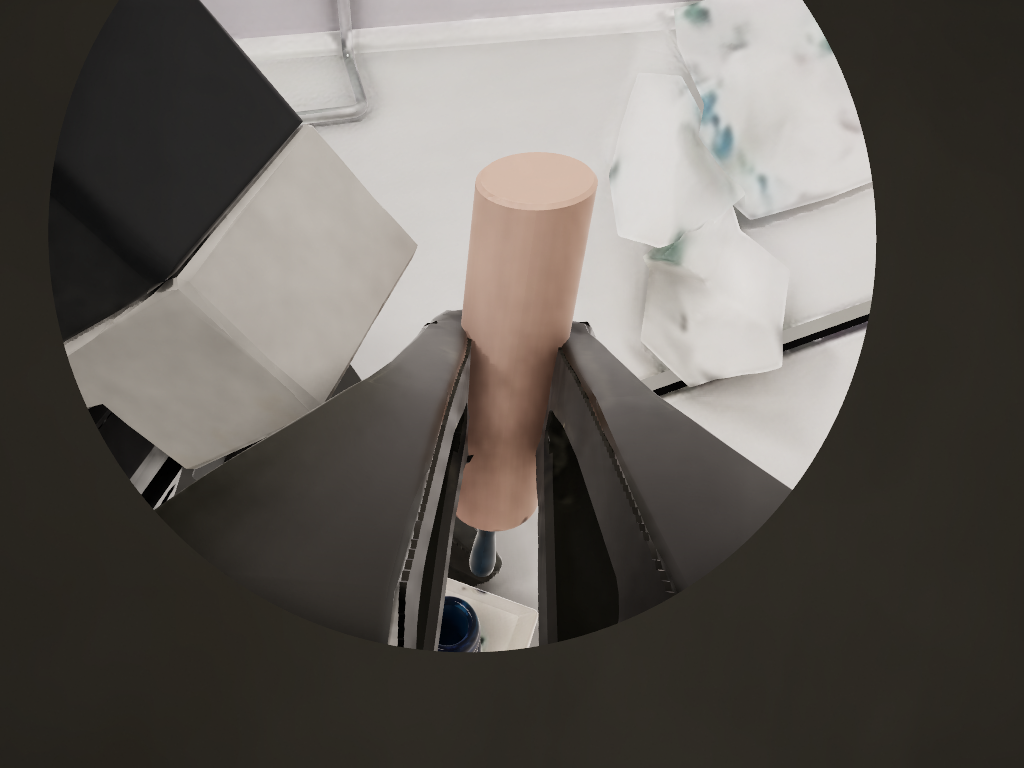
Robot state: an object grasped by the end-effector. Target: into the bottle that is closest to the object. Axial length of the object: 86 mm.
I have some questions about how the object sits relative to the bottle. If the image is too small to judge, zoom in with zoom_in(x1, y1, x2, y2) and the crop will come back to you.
zoom_in(390, 440, 630, 680)
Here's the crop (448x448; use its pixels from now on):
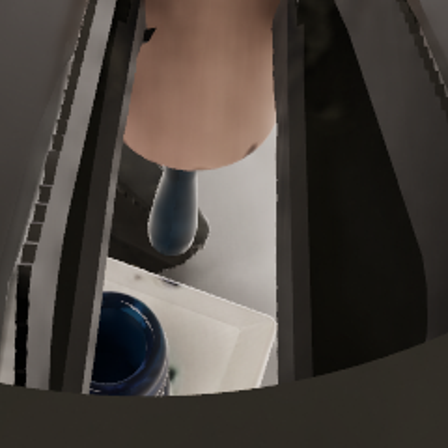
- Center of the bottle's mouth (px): [108, 342]
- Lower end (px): [170, 241]
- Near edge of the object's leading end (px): [168, 261]
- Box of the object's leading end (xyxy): [148, 222, 192, 261]
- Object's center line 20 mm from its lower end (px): [186, 128]
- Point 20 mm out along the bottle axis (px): [115, 253]
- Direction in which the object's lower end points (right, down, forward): [-0.10, 0.67, 0.74]
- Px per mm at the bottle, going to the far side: 10.0
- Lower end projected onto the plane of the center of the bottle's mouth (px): [167, 258]
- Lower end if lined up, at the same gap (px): [109, 326]
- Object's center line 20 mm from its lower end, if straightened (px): [184, 142]

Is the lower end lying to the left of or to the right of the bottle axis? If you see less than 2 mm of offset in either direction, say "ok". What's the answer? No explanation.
Right

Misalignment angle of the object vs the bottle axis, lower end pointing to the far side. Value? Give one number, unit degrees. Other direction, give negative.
-4

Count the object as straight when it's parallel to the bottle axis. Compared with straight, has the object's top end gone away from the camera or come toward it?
Away

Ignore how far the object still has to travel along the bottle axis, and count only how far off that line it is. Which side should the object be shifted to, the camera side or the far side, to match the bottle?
The camera side, 9.4 mm.

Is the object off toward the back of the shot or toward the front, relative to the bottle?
Toward the back
